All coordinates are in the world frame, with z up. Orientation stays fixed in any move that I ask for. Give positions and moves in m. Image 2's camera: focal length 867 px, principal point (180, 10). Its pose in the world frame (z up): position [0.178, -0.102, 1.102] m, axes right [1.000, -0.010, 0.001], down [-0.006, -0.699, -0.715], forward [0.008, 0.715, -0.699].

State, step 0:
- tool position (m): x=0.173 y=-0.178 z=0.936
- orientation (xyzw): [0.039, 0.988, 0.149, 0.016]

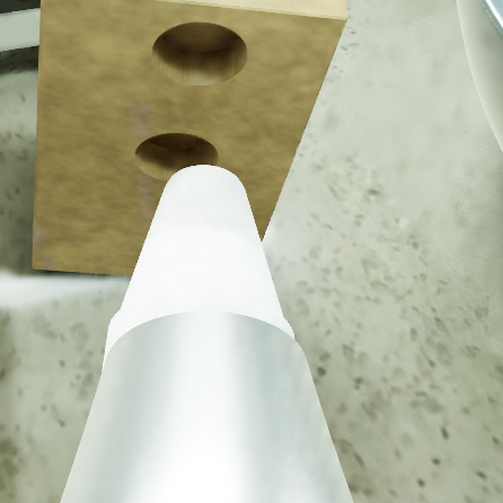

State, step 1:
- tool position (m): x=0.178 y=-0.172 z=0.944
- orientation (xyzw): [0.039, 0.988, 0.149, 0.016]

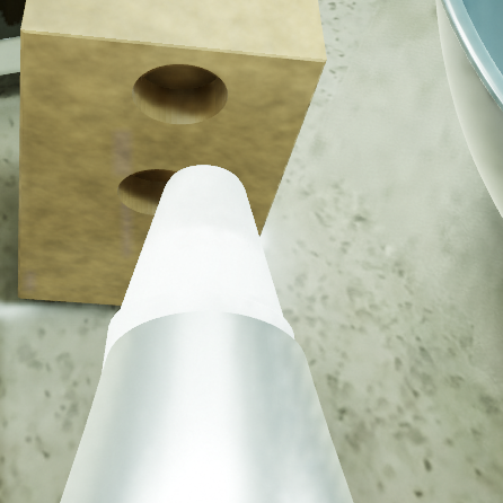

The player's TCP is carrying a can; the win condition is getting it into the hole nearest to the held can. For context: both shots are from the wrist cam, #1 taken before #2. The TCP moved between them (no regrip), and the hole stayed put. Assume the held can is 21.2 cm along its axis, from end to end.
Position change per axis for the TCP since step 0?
x=0.005 y=0.006 z=0.008
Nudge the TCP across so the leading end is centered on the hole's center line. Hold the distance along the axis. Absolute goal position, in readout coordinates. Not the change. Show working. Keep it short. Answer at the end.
Now at x=0.178 y=-0.172 z=0.944
Move by x=-0.006 y=0.000 z=0.004
x: 0.178 - 0.006 = 0.172
y: -0.172 + 0.000 = -0.172
z: 0.944 + 0.004 = 0.948
So: x=0.172 y=-0.172 z=0.948
